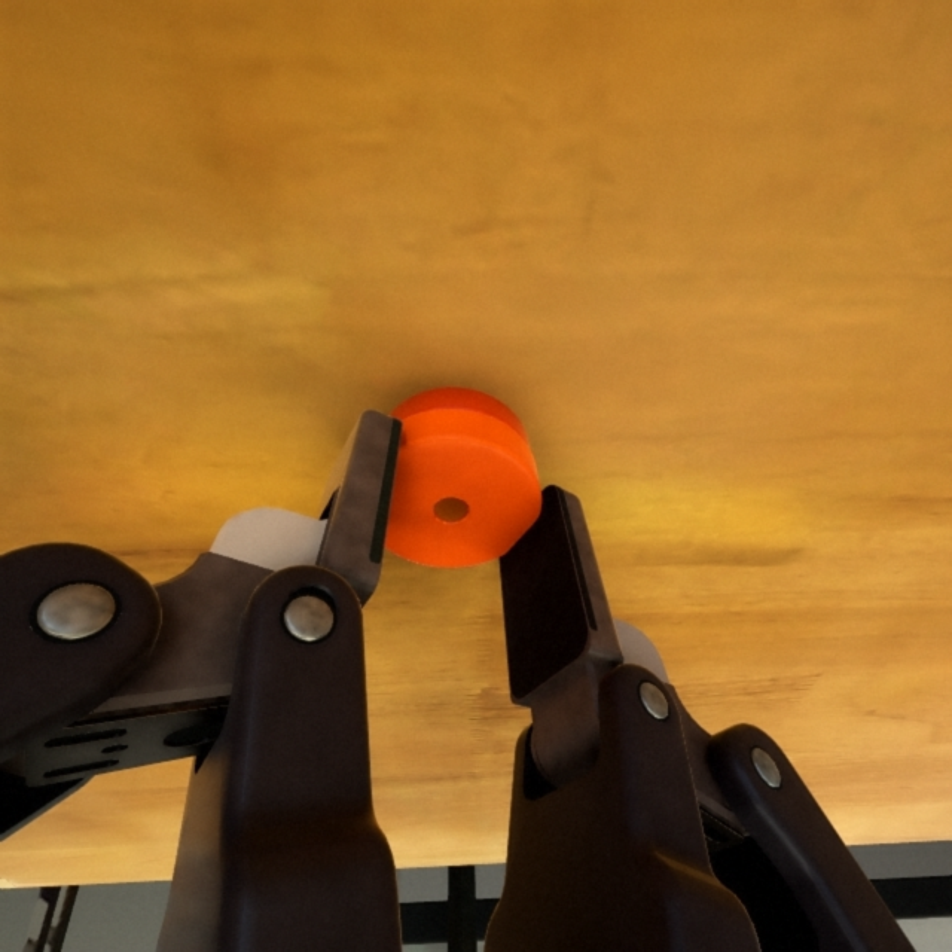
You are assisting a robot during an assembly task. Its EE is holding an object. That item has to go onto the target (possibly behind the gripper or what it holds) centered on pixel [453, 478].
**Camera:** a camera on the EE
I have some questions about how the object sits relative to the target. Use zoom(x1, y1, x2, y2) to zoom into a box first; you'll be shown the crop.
zoom(290, 230, 630, 570)
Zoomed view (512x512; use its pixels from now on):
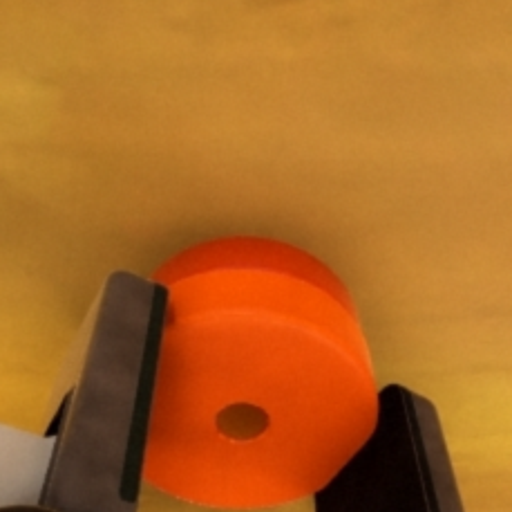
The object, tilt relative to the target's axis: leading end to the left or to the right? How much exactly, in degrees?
0°
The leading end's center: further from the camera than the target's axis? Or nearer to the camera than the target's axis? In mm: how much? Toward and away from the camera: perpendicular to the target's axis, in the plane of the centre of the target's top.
Nearer, 3.2 mm
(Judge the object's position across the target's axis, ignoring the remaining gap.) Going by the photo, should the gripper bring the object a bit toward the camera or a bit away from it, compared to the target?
A bit away from the camera, 3.2 mm.
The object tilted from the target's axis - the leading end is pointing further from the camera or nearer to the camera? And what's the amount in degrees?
Nearer, 3°
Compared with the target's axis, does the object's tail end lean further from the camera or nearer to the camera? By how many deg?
Further, 3°
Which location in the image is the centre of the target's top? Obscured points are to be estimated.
[245, 374]
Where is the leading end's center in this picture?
[242, 375]
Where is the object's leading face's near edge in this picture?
[243, 265]
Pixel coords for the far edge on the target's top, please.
[244, 462]
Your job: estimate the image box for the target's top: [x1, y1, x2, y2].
[122, 265, 365, 462]
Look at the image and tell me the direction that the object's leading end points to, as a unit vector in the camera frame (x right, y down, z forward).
[-0.03, -0.65, 0.76]
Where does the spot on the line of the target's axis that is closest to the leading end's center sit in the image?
[244, 392]
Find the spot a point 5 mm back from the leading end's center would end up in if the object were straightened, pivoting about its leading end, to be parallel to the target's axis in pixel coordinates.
[241, 398]
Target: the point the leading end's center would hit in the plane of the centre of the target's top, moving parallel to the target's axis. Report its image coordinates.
[242, 357]
